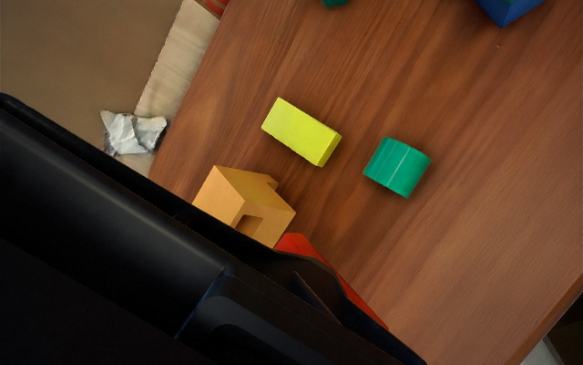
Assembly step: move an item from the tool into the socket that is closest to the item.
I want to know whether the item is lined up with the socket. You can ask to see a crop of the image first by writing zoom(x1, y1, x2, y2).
zoom(190, 150, 350, 310)
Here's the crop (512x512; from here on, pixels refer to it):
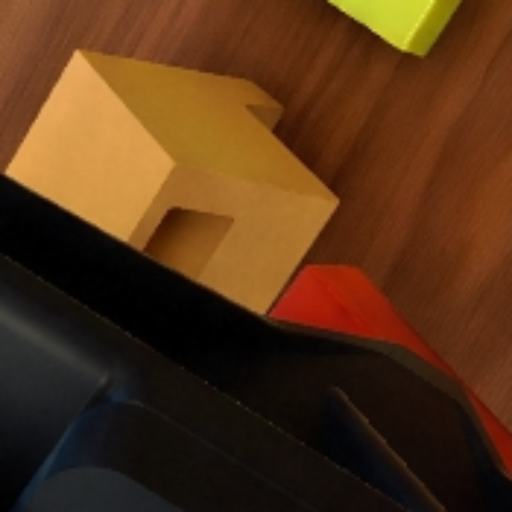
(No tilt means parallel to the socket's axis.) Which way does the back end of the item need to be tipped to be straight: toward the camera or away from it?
The back end needs to be tipped toward the camera.
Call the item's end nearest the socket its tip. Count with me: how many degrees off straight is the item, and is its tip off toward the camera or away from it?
6 degrees, toward the camera.
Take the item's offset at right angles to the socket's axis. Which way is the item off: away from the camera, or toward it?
toward
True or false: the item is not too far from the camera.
True
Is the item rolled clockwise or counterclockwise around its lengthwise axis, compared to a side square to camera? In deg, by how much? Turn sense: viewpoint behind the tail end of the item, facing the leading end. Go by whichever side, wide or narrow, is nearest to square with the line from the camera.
counterclockwise, 29 degrees
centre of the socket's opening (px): (162, 278)
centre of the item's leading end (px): (283, 327)
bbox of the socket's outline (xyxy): [85, 205, 236, 343]
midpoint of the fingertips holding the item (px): (357, 448)
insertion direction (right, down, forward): [-0.58, -0.52, 0.63]
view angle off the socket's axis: 52 degrees
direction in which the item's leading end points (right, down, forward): [-0.60, -0.58, 0.55]
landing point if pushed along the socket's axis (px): (193, 218)
